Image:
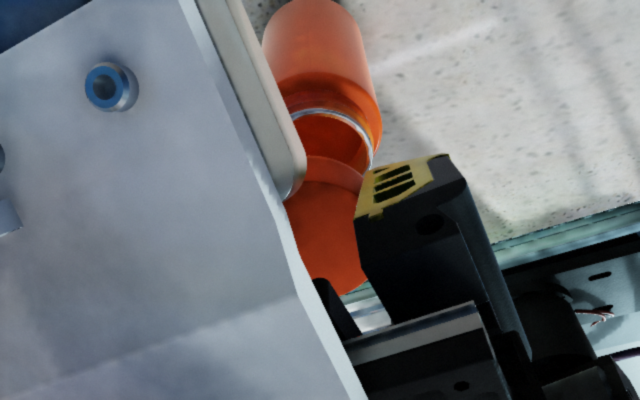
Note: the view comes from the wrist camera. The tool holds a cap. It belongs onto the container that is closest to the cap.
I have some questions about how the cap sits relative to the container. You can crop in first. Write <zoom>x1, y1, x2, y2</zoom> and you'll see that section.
<zoom>210, 40, 440, 270</zoom>
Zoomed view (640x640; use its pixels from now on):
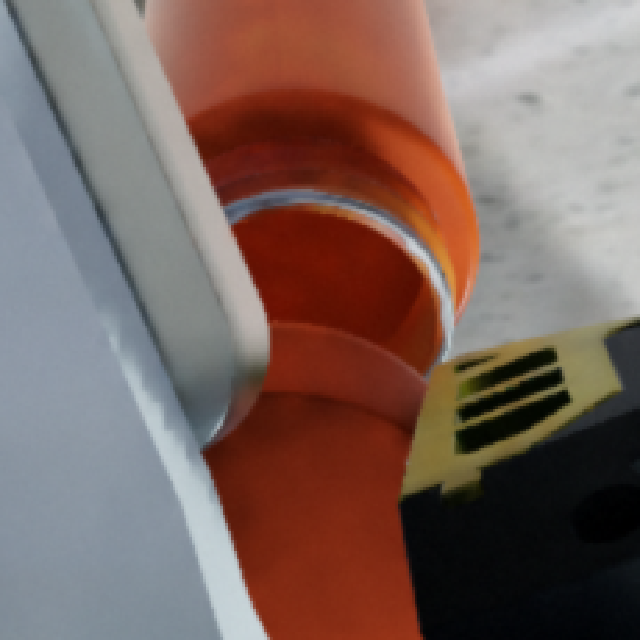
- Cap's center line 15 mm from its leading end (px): (277,557)
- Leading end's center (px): (280,490)
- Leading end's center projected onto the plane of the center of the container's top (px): (278,429)
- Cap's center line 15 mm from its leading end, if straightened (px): (281,570)
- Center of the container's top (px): (298,333)
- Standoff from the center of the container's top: 1.27 cm
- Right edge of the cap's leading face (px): (469,487)
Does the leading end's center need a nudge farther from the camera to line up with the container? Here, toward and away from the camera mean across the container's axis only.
No
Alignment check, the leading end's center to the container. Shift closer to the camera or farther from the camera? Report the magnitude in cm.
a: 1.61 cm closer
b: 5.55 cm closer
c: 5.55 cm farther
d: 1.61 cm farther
a
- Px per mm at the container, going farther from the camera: 6.3
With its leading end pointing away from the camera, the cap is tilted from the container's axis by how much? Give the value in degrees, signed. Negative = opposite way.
8
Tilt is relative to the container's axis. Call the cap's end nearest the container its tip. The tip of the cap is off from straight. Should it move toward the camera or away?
toward
